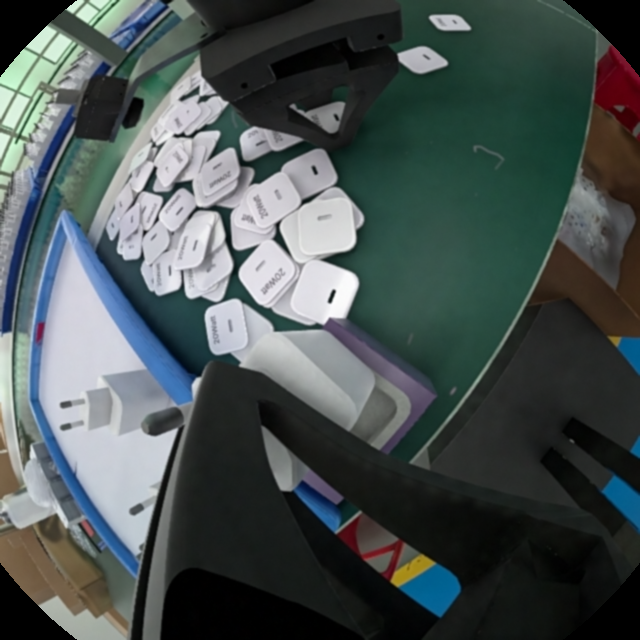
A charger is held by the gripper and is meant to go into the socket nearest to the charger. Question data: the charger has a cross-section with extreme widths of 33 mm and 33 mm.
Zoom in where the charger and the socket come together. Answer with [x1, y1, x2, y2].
[180, 240, 430, 490]
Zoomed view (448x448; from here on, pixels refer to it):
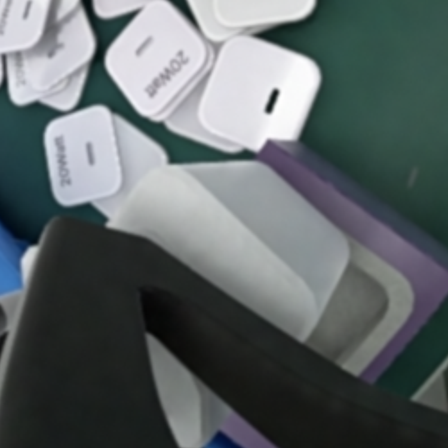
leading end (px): (258, 252)
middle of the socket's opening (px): (293, 310)
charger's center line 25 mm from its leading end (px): (219, 278)
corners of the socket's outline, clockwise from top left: (276, 205), (400, 297), (308, 403), (196, 317)
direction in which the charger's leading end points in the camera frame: [0.29, 0.02, 0.96]
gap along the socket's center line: 0.20 cm
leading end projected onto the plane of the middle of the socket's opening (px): (260, 250)
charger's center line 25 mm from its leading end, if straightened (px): (219, 279)
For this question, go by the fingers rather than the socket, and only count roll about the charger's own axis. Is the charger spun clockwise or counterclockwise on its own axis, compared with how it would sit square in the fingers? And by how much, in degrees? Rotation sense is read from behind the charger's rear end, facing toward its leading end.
clockwise, 7.1 degrees
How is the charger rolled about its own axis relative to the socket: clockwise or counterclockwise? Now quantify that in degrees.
clockwise, 6.0 degrees
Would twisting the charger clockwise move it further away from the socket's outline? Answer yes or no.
Yes
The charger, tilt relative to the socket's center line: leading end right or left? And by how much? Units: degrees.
left, 0.1 degrees
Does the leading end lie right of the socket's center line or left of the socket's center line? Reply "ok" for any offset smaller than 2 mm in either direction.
left
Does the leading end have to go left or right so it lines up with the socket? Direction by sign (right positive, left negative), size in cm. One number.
0.80
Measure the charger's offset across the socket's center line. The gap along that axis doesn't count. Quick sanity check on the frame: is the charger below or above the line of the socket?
Above
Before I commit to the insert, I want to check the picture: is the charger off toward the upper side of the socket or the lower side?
It's off toward the upper side in the picture.
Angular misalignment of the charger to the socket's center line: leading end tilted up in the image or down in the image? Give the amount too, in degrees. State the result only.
down, 0.2 degrees
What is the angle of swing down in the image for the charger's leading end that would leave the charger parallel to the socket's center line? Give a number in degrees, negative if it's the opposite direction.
-0.2
